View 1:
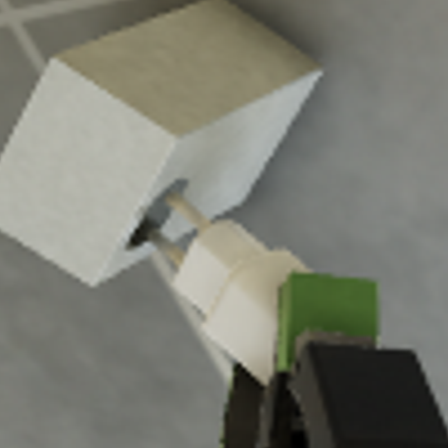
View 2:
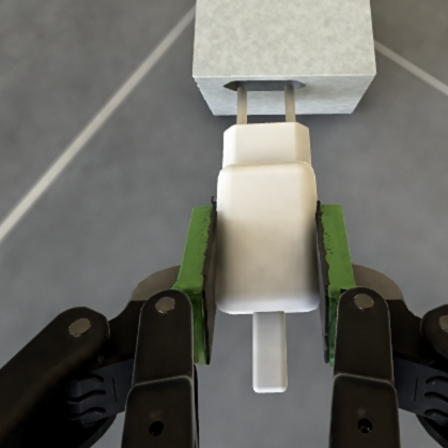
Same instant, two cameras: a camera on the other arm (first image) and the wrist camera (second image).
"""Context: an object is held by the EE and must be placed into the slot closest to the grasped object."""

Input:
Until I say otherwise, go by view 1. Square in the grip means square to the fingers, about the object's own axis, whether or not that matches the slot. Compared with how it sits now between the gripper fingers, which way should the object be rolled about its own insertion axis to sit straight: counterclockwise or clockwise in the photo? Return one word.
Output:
clockwise
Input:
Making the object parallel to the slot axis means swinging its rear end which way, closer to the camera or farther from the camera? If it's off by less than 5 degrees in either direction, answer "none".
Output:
farther
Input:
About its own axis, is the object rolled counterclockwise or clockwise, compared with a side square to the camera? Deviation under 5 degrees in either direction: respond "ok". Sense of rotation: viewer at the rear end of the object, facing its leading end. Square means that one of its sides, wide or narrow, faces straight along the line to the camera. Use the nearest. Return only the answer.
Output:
clockwise
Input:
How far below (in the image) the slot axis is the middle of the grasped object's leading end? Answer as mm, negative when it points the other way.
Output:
-0.4
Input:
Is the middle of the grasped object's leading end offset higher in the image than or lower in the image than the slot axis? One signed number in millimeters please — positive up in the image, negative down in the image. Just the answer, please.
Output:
0.4
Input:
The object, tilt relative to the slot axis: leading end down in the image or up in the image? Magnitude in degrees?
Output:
up, 8 degrees
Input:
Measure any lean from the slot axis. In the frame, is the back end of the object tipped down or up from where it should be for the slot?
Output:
down
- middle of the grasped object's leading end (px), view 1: (161, 214)
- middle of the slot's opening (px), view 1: (157, 214)
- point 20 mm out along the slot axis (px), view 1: (217, 252)
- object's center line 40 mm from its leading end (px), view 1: (258, 301)
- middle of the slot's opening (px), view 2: (264, 85)
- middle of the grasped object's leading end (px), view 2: (265, 88)
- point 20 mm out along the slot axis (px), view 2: (264, 137)
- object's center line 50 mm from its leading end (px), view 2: (267, 221)
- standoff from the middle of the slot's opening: 0.9 mm
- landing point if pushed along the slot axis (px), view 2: (265, 86)
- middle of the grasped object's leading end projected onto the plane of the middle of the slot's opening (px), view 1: (158, 213)
